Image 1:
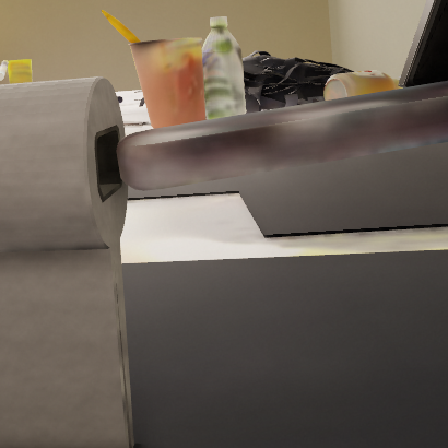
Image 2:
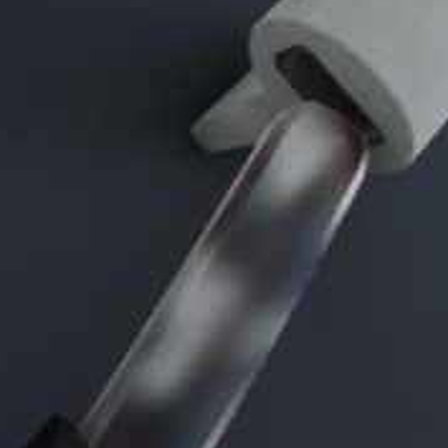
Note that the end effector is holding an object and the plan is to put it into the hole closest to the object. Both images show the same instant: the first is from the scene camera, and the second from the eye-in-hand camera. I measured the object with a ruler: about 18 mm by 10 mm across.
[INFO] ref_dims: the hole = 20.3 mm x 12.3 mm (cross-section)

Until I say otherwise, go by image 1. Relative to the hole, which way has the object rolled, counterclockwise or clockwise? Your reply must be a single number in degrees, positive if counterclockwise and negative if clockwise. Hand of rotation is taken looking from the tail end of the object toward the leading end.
8.8
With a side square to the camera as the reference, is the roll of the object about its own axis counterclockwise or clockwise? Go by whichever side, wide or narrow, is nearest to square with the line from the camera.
counterclockwise
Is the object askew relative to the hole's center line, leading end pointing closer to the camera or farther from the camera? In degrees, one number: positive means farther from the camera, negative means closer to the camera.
-11.1
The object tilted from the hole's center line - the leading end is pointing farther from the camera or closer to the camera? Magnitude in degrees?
closer, 11.1 degrees
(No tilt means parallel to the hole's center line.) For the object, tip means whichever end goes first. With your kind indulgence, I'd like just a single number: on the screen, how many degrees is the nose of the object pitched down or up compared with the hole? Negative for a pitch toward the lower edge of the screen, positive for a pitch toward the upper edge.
-6.1°
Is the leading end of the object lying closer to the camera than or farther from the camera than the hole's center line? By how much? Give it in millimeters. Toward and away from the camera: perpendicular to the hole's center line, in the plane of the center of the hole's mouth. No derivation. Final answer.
farther, 3.6 mm
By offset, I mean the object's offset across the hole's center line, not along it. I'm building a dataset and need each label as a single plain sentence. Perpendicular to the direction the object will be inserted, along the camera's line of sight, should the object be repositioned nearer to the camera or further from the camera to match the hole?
It should be repositioned nearer to the camera.
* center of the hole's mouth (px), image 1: [109, 161]
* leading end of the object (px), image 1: [118, 163]
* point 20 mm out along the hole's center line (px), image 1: [202, 156]
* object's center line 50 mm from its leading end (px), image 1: [340, 127]
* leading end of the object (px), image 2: [334, 118]
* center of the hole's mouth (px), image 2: [327, 99]
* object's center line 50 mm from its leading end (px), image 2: [195, 358]
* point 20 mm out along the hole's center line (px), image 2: [254, 175]
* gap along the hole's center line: 1.0 mm
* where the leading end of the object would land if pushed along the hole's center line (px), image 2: [337, 114]
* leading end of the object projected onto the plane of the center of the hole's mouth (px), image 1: [113, 163]
